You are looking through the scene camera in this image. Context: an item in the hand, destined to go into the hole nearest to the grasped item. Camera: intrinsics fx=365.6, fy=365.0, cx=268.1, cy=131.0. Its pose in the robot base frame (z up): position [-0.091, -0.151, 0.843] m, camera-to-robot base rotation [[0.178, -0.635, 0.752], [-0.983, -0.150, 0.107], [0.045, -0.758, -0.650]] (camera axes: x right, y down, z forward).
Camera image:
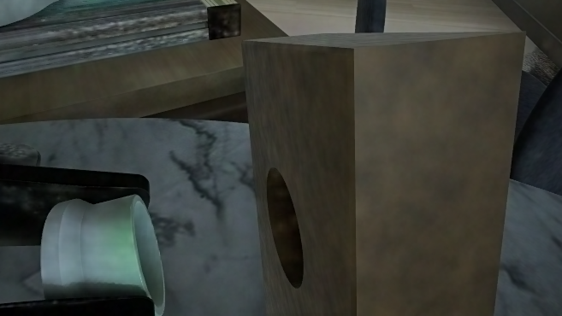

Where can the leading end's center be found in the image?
(149, 252)
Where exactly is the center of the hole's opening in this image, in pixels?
(282, 225)
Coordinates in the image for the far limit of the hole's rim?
(271, 228)
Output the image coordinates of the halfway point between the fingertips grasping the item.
(146, 264)
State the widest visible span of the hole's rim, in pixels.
123
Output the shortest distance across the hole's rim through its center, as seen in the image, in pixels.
27
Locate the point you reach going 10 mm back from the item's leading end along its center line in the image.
(106, 265)
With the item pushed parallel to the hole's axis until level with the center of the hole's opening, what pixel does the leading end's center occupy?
(281, 224)
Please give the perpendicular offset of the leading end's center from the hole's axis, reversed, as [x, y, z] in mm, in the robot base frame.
[-0.4, -0.2, 0.1]
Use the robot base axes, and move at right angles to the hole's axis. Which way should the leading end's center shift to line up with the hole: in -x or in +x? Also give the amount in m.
0.0004 m -x
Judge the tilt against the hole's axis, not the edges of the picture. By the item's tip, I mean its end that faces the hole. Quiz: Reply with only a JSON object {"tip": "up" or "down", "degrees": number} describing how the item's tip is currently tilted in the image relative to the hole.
{"tip": "up", "degrees": 5}
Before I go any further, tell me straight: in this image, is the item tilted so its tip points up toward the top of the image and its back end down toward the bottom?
Yes
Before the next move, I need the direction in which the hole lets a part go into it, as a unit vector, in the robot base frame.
[0.44, -0.90, 0.00]
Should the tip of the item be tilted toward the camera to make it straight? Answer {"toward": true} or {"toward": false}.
{"toward": false}
